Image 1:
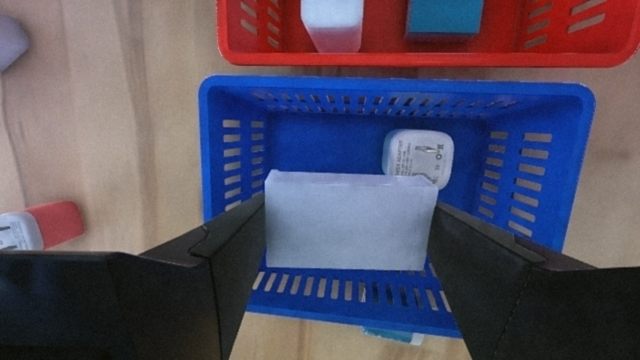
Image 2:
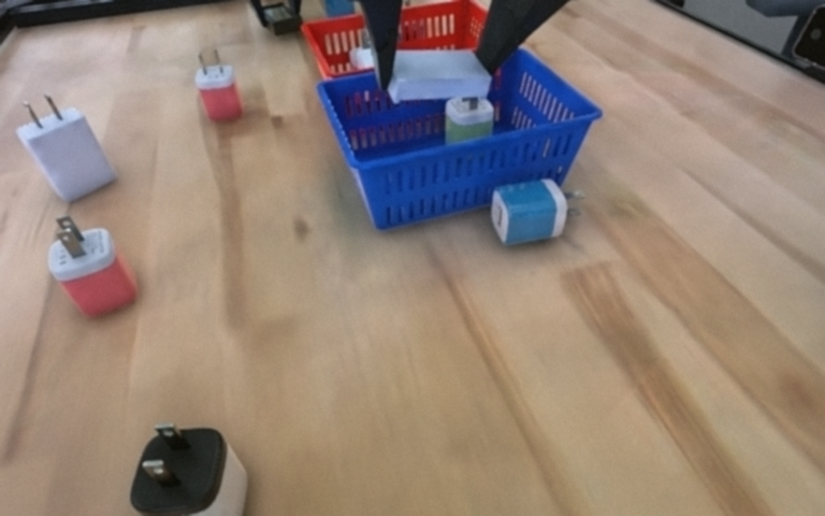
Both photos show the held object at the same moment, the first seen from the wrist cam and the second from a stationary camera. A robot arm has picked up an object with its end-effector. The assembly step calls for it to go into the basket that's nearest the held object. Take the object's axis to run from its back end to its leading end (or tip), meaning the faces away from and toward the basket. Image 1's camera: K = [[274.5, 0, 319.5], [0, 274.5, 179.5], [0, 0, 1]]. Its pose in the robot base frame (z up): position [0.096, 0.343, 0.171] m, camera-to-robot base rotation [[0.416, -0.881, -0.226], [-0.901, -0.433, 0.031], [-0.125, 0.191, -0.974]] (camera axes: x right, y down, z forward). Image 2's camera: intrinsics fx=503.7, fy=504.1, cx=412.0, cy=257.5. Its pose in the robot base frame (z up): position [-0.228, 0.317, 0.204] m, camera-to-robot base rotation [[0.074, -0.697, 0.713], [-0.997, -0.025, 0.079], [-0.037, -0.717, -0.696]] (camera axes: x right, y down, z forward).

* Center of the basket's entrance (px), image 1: (371, 214)
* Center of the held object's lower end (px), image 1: (344, 211)
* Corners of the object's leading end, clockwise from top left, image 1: (271, 169), (423, 174), (410, 249), (272, 245)
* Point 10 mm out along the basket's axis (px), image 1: (372, 222)
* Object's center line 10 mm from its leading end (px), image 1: (347, 223)
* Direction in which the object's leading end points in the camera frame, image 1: [-0.02, -0.32, 0.95]
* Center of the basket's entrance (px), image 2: (450, 96)
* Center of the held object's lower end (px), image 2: (432, 87)
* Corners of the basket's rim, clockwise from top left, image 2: (320, 83), (518, 48), (598, 112), (356, 163)
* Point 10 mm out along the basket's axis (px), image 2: (451, 81)
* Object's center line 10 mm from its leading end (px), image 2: (435, 71)
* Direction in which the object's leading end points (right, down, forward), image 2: [-0.14, 0.66, 0.74]
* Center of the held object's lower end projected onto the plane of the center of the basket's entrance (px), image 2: (432, 98)
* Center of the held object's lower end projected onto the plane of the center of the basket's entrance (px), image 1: (345, 206)
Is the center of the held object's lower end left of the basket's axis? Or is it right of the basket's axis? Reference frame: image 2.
Left
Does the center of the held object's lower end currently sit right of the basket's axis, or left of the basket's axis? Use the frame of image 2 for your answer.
Left
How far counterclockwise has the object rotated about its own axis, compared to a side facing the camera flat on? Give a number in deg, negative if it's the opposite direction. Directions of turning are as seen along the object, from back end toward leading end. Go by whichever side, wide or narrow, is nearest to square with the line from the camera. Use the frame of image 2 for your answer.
+25
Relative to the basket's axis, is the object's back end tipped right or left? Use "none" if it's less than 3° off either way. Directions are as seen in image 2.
Right
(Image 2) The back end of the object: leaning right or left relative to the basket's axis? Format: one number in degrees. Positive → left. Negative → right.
-11
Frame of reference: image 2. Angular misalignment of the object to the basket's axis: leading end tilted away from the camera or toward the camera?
Away
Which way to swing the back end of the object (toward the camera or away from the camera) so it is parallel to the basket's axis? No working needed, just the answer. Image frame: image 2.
Away
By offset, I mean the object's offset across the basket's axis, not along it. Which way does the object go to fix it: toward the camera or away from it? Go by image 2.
Away from the camera, 1.4 mm.
